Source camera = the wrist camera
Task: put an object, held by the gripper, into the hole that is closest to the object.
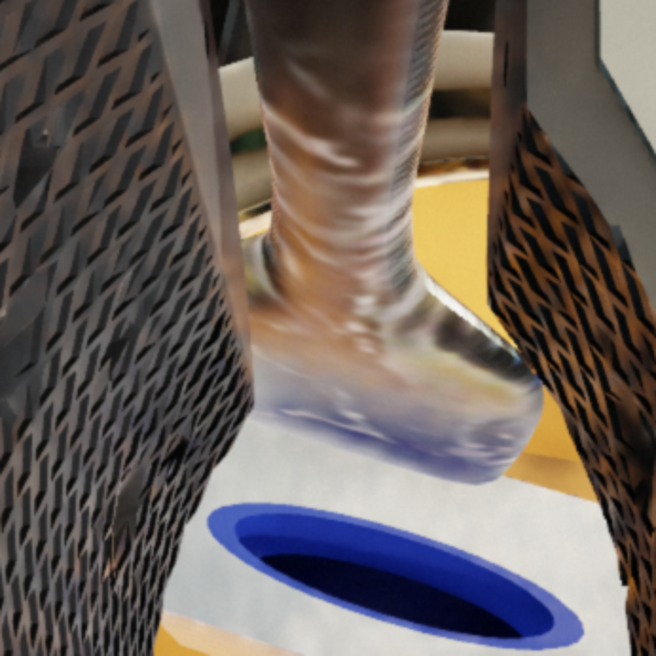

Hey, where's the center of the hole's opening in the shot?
(391, 574)

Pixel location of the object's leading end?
(340, 449)

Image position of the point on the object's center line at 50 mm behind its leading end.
(341, 338)

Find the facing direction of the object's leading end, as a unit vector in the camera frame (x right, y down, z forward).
[0.11, 0.32, 0.94]

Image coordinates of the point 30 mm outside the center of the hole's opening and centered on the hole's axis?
(393, 538)

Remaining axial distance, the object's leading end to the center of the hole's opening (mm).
Can't tell exactly from nearly end-on: about 13 to 38 mm. A side view would settle it.

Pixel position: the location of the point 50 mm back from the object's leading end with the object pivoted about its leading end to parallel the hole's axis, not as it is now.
(332, 335)

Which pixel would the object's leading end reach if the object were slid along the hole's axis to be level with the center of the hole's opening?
(344, 496)

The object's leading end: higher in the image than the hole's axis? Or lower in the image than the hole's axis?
Higher

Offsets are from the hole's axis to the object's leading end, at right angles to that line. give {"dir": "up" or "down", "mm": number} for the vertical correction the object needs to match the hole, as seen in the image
{"dir": "down", "mm": 10.7}

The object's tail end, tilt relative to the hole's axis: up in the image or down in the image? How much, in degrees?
0 degrees

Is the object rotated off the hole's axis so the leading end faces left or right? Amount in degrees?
Left, 1 degree

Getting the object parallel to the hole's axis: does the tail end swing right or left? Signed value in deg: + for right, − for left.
-1
